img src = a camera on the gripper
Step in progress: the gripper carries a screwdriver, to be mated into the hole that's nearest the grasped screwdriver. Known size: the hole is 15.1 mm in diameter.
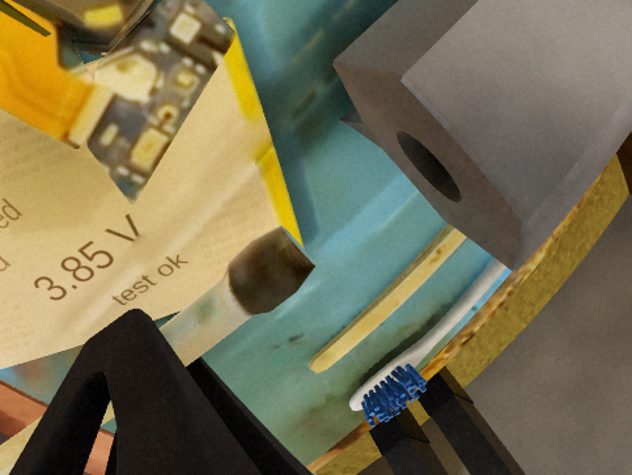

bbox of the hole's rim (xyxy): [396, 131, 461, 202]
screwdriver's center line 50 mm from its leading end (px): [94, 405]
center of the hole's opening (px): [428, 167]
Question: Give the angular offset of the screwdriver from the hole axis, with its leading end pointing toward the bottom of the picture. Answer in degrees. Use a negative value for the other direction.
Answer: 0
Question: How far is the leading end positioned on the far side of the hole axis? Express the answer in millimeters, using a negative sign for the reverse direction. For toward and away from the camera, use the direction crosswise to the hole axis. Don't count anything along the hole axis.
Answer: 2.8
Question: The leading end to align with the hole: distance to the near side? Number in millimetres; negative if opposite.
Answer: 2.8
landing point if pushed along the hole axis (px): [405, 147]
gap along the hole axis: 24.1 mm
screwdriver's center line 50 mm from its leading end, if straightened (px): [94, 403]
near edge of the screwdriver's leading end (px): [296, 245]
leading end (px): [298, 245]
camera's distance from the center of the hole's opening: 7.7 cm
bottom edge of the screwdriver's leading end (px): [317, 267]
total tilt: 1°
